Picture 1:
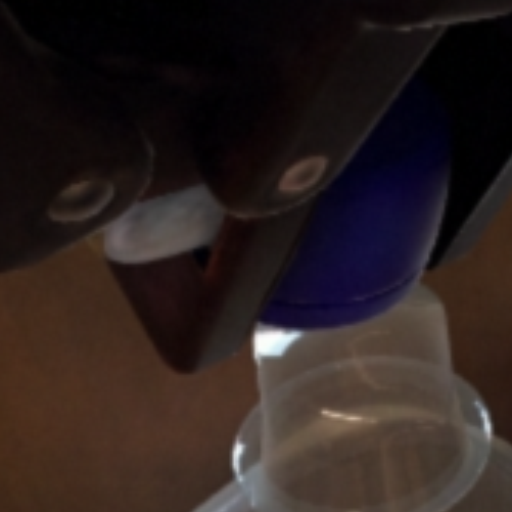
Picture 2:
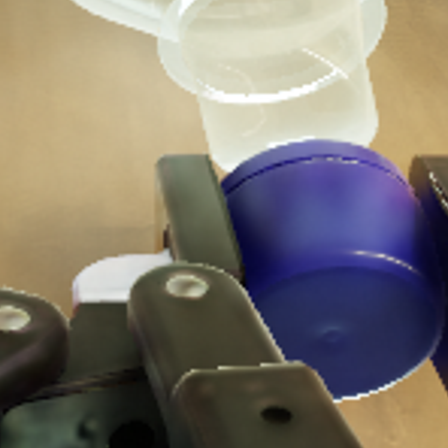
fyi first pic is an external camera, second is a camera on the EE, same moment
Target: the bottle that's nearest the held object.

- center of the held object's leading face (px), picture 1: (306, 249)
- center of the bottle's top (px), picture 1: (351, 324)
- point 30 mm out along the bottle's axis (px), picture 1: (325, 101)
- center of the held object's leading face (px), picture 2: (306, 213)
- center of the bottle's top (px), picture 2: (293, 136)
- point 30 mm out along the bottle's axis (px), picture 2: (336, 335)
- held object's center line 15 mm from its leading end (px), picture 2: (323, 296)
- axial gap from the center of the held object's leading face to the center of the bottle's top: 0.87 cm
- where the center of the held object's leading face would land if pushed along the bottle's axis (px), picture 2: (295, 161)
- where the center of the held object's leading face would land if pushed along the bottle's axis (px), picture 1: (314, 308)
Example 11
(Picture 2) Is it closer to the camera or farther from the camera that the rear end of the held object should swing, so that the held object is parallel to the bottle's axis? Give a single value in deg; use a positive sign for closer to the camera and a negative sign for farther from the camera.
-14
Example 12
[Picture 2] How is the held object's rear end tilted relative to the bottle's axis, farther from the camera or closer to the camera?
closer
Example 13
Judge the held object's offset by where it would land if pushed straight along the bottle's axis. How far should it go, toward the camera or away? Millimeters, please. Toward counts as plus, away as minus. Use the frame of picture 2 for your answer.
+6.2 mm
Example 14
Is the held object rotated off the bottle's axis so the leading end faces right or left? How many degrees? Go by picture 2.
0°
